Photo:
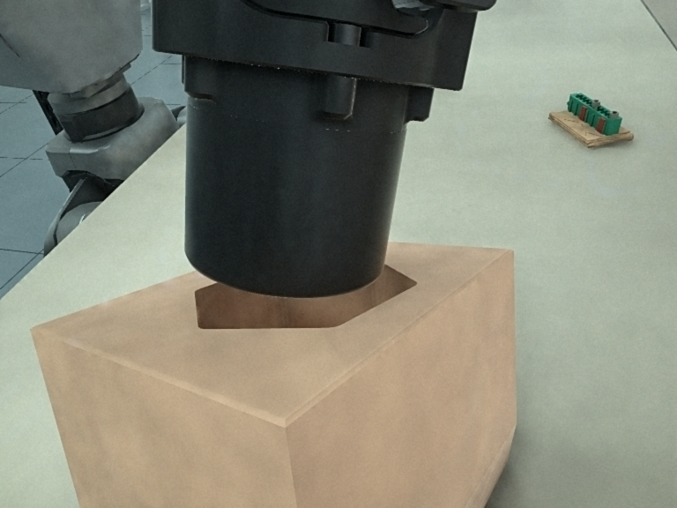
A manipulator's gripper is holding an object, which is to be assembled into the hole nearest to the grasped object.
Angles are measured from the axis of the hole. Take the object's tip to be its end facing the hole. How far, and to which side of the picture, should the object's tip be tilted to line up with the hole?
12° to the right

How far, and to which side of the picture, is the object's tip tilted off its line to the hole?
12° to the left

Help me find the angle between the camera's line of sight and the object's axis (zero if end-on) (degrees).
69

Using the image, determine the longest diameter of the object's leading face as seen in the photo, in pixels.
196

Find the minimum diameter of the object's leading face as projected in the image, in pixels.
72

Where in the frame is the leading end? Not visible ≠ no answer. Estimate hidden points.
x=286, y=258

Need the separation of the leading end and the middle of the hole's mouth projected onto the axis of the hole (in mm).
9

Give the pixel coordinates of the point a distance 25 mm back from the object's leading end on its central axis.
x=295, y=160

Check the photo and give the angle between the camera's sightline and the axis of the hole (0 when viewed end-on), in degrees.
72

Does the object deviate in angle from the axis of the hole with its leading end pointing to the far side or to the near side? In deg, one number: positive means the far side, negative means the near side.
+8

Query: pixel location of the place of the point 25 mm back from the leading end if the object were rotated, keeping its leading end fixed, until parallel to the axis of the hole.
x=272, y=158

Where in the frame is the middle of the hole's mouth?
x=300, y=287

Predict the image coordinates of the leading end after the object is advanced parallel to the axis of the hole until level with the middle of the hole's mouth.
x=290, y=291

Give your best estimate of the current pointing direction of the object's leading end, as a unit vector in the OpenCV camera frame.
[-0.12, 0.93, 0.35]
